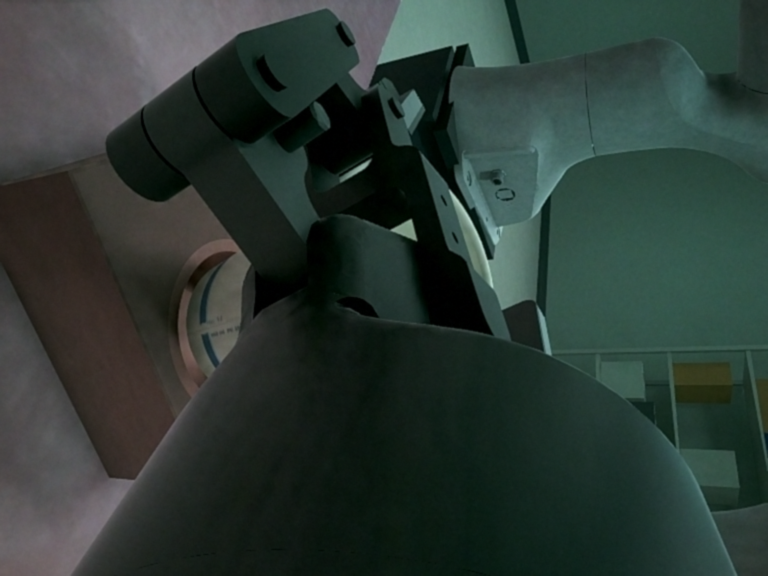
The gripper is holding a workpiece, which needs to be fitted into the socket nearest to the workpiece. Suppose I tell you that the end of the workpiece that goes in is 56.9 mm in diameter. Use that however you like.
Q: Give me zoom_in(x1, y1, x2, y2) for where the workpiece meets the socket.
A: zoom_in(80, 190, 350, 460)
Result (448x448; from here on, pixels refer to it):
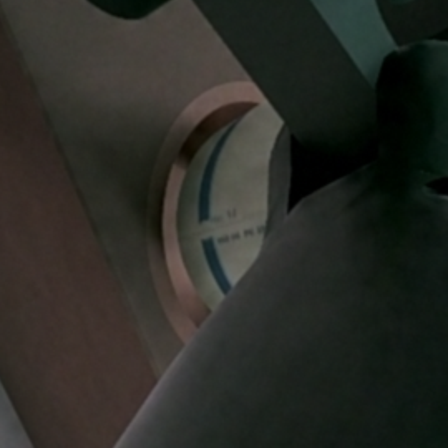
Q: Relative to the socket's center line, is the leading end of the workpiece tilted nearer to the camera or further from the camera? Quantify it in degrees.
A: further, 18.8°
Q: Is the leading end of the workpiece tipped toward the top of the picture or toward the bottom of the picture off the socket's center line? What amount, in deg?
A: down, 6.7°
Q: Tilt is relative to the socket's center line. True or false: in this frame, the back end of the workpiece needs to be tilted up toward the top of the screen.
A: False
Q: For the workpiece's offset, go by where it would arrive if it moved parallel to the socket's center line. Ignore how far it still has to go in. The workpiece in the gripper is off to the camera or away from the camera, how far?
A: To the camera, 4.1 mm.
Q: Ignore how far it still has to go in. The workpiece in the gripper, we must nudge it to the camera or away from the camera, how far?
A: Away from the camera, 4.1 mm.
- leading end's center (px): [283, 227]
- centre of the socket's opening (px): [256, 226]
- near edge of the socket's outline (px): [163, 231]
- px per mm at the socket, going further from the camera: 2.8
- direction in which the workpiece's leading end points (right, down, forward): [-0.71, 0.19, 0.68]
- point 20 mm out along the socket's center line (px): [327, 222]
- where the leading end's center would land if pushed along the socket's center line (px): [244, 229]
